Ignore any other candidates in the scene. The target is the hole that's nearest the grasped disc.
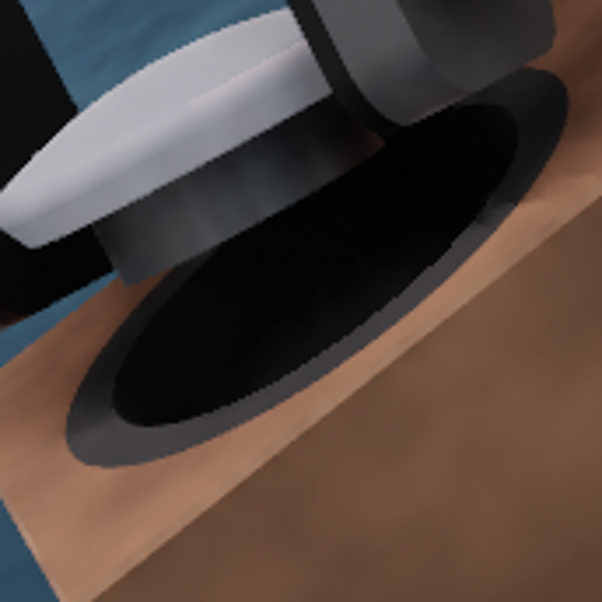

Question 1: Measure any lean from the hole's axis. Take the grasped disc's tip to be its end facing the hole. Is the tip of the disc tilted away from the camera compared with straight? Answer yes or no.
no
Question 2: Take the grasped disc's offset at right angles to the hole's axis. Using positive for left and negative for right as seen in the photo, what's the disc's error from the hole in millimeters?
+1.3 mm
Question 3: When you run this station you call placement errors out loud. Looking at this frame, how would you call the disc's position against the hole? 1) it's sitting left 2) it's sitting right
1
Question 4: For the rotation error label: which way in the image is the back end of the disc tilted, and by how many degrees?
Right, 8°
